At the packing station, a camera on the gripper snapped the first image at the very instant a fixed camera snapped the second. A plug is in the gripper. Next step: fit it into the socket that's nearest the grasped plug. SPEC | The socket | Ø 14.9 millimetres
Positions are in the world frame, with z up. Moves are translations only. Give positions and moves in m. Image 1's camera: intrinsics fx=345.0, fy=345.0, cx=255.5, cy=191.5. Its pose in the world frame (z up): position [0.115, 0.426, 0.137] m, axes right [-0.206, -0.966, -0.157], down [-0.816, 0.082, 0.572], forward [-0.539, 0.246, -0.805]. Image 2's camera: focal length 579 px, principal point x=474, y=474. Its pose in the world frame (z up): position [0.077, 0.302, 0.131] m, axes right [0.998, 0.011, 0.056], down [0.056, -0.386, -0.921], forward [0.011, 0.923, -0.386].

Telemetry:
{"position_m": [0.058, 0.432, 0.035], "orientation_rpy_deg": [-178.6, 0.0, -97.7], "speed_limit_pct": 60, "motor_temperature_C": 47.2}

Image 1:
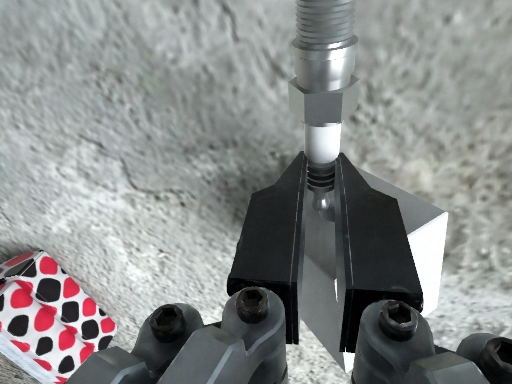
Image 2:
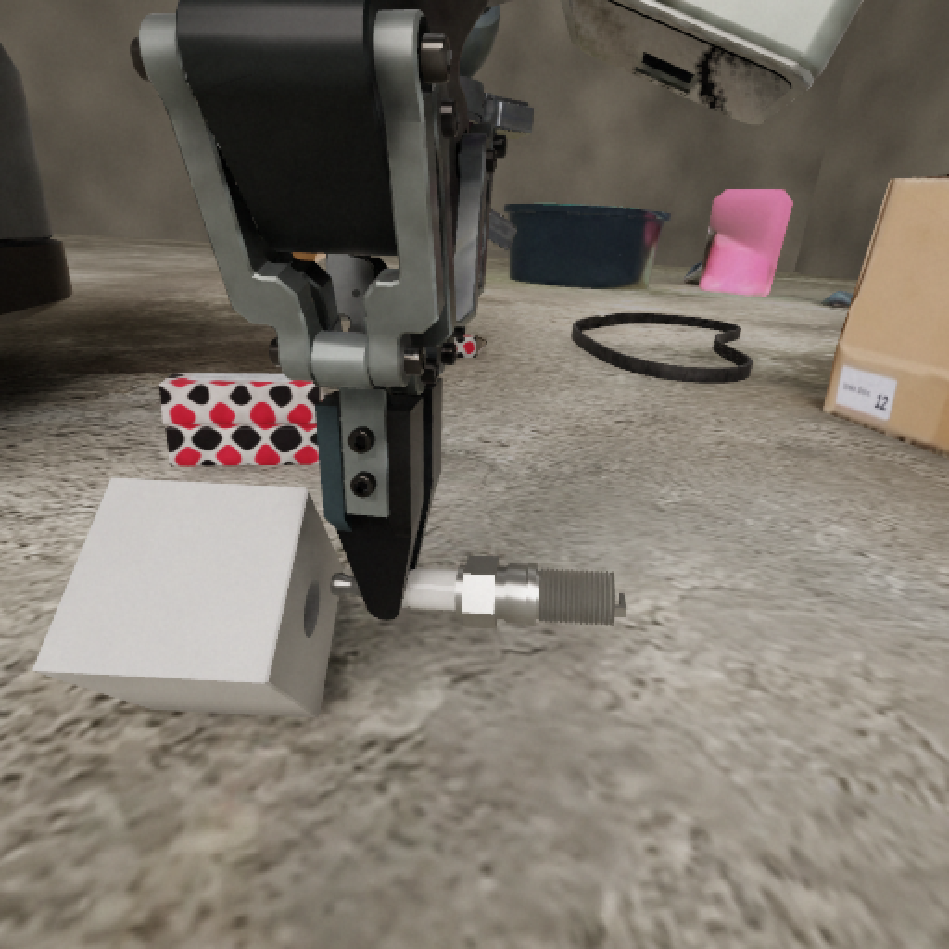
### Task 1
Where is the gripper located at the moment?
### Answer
[0.058, 0.432, 0.035]
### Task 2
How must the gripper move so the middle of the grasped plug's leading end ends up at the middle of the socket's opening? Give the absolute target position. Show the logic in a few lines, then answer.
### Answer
Now at [0.058, 0.432, 0.035]
Move by [-0.004, -0.007, -0.003]
x: 0.058 - 0.004 = 0.054
y: 0.432 - 0.007 = 0.425
z: 0.035 - 0.003 = 0.032
Answer: [0.054, 0.425, 0.032]
